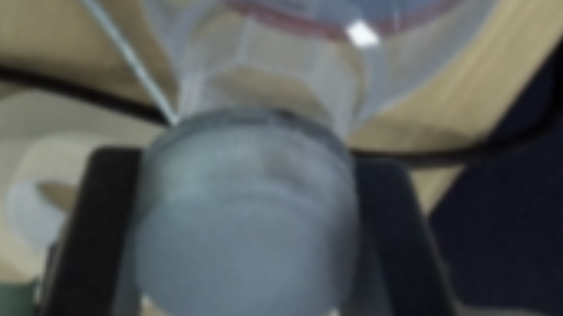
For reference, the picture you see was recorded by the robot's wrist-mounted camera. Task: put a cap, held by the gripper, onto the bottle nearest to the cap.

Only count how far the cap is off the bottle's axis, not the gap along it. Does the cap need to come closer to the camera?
Yes.

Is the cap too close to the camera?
No.

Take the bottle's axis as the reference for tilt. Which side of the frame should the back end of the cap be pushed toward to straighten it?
Left

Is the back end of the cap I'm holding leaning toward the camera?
Yes.

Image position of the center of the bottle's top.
(260, 126)

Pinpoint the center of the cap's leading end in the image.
(246, 194)

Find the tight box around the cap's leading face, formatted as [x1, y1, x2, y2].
[132, 104, 361, 270]

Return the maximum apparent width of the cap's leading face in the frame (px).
229 px

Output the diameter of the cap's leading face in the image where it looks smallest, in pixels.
166 px

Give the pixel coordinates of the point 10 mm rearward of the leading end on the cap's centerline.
(247, 253)

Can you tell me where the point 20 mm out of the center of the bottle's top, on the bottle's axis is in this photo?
(225, 248)

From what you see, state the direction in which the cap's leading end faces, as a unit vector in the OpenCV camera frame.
[0.00, -0.67, 0.74]

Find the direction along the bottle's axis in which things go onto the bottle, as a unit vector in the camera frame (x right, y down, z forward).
[0.22, -0.74, 0.64]

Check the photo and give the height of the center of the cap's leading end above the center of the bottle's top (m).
0.0089 m

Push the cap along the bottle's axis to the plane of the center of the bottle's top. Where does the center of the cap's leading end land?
(260, 143)
